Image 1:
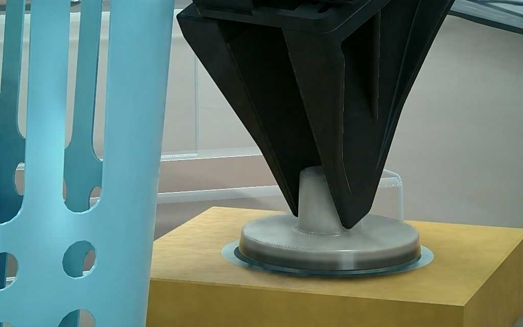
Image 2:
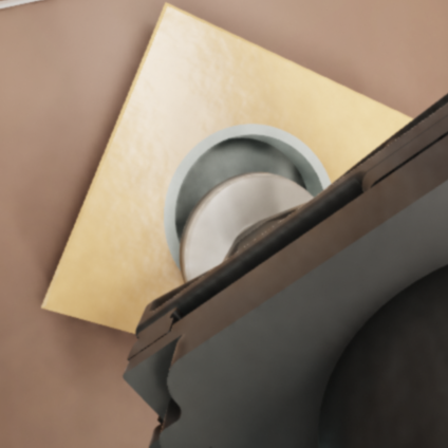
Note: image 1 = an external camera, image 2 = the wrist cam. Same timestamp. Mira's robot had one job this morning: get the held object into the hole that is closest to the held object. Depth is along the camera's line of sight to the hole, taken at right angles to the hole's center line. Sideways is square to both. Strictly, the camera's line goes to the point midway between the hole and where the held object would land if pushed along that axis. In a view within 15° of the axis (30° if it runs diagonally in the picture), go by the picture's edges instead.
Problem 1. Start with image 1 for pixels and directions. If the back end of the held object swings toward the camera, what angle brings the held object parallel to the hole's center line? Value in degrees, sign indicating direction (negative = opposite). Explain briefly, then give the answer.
If it were straight, the held object would be seen about 78° from end-on
It's seen about 77° from end-on
Its back end leans 78 - 77 = 1° toward the camera, so its leading end points away from the camera
Final answer: -1
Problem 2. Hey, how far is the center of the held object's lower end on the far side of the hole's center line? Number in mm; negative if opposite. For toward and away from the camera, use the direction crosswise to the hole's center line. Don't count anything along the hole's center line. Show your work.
Image 1: leading end at [329, 249], hole at [327, 253]
Image 2: leading end at [257, 250], hole at [254, 214]
Let g be the gap along the axis, d the offset away from image 1's camera, and s the offset to the right in image 1
s ≈ 0.8 mm
In image 1 it looks 1.3 mm out along the axis: 0.98 g + 0.22 d = 1.3
In image 2 it looks 13.5 mm across the axis (down is positive): -0.99 d - 0.15 s = 13.5
Solving: g = 4.4 mm, d = -13.8 mm
Final answer: -13.8
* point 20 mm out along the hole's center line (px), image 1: [328, 196]
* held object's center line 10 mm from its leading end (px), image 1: [330, 220]
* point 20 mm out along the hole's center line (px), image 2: [272, 218]
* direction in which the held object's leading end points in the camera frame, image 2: [-0.28, 0.05, 0.96]
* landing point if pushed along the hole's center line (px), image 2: [253, 248]
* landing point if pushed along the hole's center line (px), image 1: [329, 262]
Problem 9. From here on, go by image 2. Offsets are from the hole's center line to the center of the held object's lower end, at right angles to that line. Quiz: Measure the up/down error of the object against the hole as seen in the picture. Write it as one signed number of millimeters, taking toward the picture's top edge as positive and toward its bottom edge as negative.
-13.1 mm
